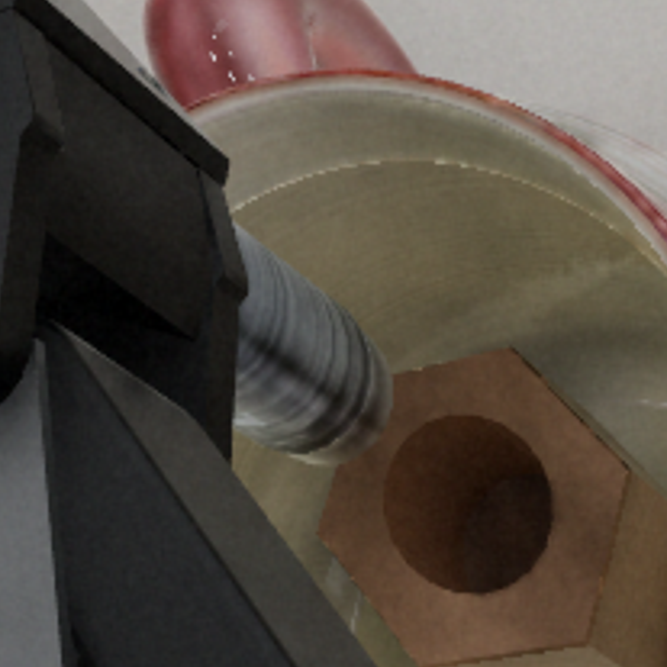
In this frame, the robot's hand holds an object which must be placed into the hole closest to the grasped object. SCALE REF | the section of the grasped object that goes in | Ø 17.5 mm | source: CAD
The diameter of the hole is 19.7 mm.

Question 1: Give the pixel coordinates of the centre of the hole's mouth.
(465, 502)
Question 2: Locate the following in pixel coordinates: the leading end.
(330, 395)
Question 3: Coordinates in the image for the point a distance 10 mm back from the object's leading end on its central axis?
(291, 368)
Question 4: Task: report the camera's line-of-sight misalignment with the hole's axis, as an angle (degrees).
26 degrees
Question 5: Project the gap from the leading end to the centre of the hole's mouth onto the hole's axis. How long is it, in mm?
22.9 mm
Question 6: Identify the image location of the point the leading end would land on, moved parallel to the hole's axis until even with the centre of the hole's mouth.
(418, 459)
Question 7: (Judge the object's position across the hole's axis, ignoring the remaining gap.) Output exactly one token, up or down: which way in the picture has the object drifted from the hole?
up
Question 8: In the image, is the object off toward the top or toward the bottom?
Top
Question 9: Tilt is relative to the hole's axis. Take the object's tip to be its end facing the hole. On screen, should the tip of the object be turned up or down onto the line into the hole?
down
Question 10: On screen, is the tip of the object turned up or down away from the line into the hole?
up
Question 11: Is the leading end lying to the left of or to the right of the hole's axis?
Left
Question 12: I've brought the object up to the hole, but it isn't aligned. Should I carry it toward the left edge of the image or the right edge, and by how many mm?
The right edge, 4.1 mm
